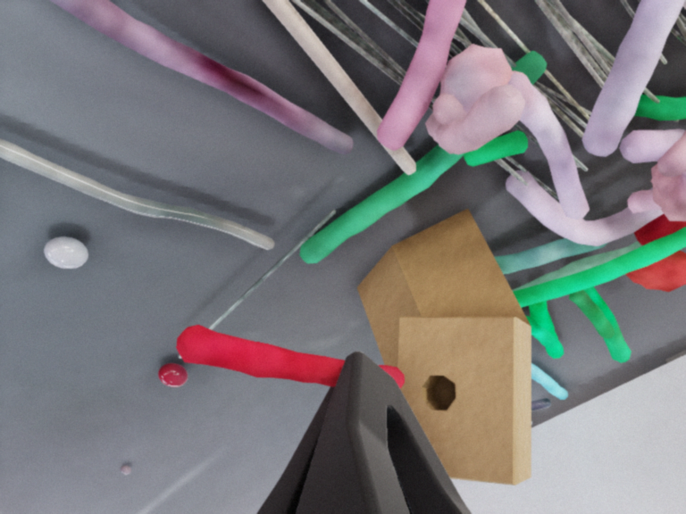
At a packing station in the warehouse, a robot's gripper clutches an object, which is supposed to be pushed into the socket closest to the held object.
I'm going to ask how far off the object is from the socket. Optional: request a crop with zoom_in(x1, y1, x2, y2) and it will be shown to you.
zoom_in(370, 300, 520, 450)
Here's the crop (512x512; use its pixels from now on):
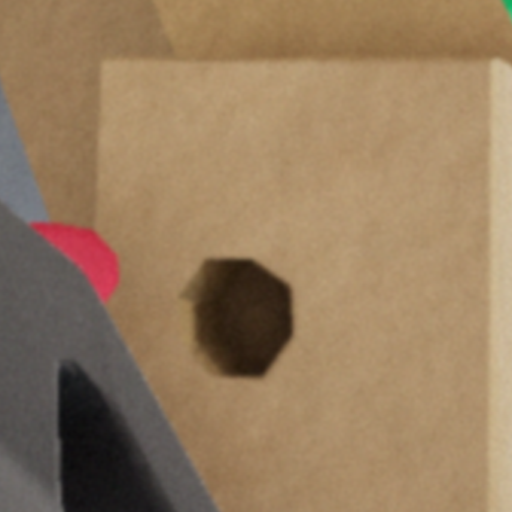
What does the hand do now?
Tilt the object's back end 10° toward the viewer, pivoting on its leading end. Shift the object 2 mm toward the bottom of the picture and 7 mm toward the viewer. Then guide it straight in.
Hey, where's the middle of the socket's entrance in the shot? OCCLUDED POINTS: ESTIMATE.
(235, 316)
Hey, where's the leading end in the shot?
(97, 272)
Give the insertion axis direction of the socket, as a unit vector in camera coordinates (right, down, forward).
[0.42, 0.20, 0.89]
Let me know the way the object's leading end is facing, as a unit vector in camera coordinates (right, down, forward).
[0.57, 0.23, 0.79]
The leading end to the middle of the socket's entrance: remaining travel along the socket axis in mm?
11 mm
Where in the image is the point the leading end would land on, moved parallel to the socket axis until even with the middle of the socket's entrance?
(145, 277)
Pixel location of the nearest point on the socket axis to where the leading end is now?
(191, 312)
